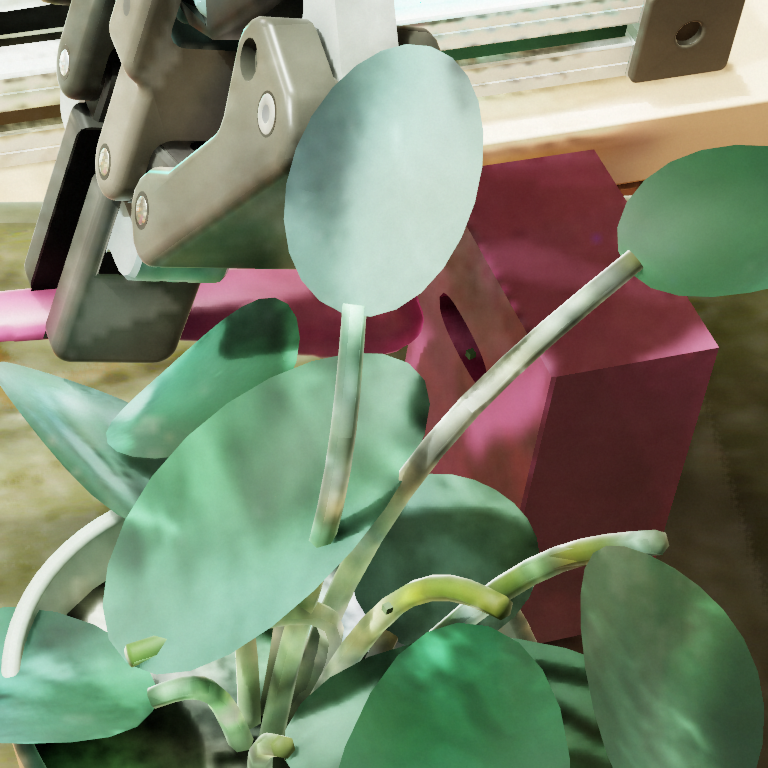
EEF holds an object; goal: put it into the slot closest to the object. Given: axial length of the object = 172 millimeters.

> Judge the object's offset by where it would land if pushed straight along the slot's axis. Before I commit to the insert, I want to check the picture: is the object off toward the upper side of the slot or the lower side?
It's off toward the upper side in the picture.
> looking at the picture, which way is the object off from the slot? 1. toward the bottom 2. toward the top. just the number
2
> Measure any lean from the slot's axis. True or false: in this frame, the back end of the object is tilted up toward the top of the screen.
True
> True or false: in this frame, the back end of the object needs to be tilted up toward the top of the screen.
False
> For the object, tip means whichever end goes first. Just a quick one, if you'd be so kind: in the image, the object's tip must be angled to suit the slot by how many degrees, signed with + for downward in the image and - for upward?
-7°
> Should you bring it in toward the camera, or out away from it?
Out away from it
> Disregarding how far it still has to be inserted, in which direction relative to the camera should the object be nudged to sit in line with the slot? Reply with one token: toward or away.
away
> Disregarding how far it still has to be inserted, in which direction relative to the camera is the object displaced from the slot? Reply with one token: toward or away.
toward
